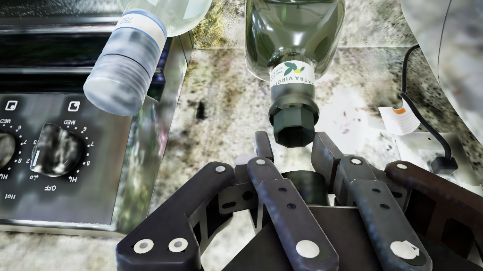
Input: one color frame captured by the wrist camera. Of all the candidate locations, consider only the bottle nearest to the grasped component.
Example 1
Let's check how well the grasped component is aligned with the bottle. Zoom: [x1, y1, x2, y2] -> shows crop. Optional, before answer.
[250, 90, 370, 210]
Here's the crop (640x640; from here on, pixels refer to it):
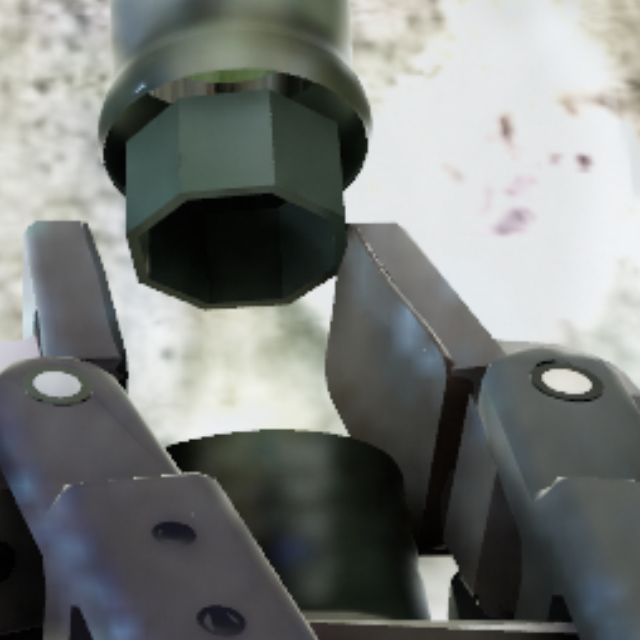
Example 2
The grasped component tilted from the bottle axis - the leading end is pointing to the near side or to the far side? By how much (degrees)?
Near side, 3°
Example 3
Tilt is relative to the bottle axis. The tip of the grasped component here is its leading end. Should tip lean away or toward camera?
away
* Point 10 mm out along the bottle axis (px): (240,326)
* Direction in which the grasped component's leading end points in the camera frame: [-0.02, -0.84, 0.54]
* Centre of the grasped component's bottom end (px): (246,493)
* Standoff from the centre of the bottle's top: 29.8 mm
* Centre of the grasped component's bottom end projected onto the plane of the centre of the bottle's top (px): (236,252)
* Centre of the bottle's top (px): (237,251)
